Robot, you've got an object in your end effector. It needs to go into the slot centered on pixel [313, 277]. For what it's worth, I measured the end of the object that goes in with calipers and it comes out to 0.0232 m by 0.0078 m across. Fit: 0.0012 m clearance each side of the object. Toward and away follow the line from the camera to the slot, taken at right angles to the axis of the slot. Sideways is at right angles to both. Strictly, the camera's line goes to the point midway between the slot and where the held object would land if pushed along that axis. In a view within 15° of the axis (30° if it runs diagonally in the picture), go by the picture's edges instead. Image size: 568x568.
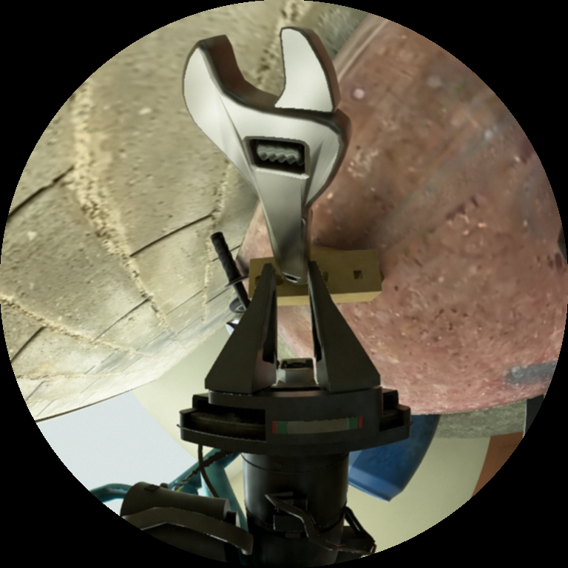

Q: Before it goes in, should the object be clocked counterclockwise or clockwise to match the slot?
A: counterclockwise

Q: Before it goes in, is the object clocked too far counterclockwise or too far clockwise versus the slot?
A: clockwise

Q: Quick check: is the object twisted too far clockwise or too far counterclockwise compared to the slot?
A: clockwise

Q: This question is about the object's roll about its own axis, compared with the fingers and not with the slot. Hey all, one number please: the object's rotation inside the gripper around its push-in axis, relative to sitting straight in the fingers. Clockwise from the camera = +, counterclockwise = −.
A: 23°

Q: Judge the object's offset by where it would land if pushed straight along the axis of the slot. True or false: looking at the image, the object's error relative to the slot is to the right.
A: False

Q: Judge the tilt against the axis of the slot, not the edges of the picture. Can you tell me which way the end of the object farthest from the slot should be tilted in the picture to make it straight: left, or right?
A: Left
